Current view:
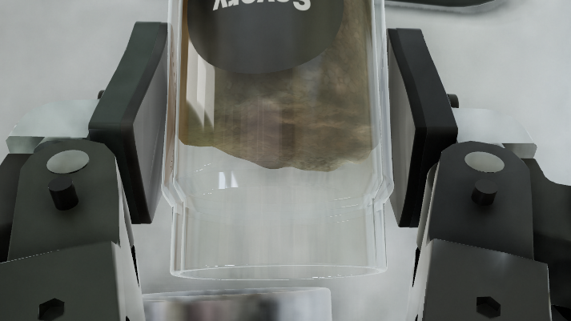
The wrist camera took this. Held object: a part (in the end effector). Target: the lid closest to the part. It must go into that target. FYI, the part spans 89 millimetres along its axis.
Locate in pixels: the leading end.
(279, 273)
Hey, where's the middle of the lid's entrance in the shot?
(231, 291)
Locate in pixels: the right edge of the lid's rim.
(318, 288)
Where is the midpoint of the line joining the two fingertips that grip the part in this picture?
(278, 62)
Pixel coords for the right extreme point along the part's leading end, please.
(384, 272)
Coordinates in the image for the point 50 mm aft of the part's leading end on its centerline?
(277, 24)
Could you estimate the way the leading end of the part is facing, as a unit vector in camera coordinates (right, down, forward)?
[0.02, 0.97, -0.24]
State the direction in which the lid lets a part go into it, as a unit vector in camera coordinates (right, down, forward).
[0.04, 0.98, -0.17]
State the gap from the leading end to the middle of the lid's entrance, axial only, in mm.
3.5 mm
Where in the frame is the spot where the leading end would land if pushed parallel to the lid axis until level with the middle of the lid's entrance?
(280, 293)
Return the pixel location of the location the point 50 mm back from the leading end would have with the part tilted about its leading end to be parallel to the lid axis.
(272, 16)
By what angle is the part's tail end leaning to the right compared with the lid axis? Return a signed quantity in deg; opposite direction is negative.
+1
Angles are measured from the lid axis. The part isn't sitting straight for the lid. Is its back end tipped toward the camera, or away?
Away
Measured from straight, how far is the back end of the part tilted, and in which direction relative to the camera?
4°, away from the camera
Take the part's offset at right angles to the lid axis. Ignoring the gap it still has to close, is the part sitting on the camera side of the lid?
Yes
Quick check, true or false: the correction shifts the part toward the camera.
False
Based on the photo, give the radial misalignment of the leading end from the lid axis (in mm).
28.1 mm
